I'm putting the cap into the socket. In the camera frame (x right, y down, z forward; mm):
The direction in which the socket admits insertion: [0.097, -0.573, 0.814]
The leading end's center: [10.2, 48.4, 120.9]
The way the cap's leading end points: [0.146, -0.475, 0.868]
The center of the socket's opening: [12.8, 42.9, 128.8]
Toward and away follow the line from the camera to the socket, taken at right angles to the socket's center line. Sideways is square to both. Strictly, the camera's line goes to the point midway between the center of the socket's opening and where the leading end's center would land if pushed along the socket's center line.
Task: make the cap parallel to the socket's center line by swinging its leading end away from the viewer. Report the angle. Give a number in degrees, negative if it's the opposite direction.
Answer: -7
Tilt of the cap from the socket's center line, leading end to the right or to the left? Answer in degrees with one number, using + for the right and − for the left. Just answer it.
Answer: 3
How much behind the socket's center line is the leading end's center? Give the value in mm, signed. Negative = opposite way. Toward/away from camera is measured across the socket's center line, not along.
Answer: -0.1
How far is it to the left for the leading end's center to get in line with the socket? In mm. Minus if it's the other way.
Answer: -1.6
